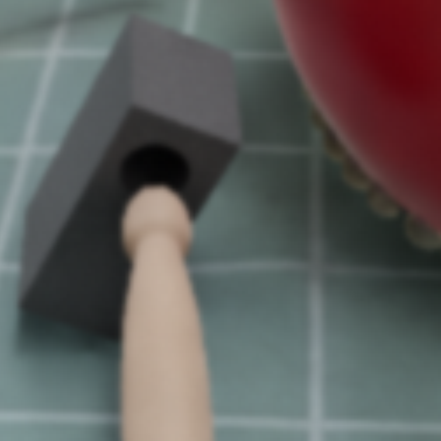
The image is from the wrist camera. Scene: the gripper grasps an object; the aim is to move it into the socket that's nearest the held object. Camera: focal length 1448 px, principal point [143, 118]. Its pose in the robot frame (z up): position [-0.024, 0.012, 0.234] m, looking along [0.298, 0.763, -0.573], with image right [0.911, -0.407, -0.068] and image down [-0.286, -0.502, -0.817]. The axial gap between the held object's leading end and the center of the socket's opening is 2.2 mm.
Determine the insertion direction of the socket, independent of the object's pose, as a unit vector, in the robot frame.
[0.40, 0.92, 0.00]
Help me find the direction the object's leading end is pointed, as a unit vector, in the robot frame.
[0.38, 0.92, -0.03]
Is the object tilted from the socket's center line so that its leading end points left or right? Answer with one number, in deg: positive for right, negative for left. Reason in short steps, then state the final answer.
Leading end at [155, 197]
50 mm back along its center line: [163, 361]
If it were straight, that would be at [159, 367]
The difference has a component of 3.9 px right
At about 5.48 px/mm, that's 3.9 / 5.48 = 0.7 mm
Its rear end leans asin(0.7 / 50) = 1° that way, so its leading end points left
=> -1
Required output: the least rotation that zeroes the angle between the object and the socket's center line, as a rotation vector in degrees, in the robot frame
[1, -1, -1]
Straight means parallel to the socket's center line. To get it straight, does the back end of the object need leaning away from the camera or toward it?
Away from the camera
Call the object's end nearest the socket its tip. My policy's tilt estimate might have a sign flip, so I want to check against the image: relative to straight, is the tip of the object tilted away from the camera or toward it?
The tip is tilted away from the camera.
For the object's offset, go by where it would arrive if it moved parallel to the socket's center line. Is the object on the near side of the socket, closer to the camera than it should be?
No
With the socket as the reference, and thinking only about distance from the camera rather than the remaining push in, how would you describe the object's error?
Further from the camera than the target
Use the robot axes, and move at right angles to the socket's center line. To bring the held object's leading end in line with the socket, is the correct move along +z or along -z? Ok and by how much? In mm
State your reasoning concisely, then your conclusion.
Move right ≈ 0.1 mm, along [0.92, -0.40, -0.04]
Move farther from the camera ≈ -4.9 mm, along [-0.04, 0.02, -1.00]
z: 0.1 × -0.04 + -4.9 × -1.0 = 4.9 mm
=> 4.9 mm +z
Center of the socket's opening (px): [154, 173]
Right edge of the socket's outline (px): [189, 172]
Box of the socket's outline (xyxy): [119, 144, 189, 200]
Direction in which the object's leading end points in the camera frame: [-0.03, -0.55, 0.83]
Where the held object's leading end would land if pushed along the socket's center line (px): [154, 191]
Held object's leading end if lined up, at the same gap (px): [154, 179]
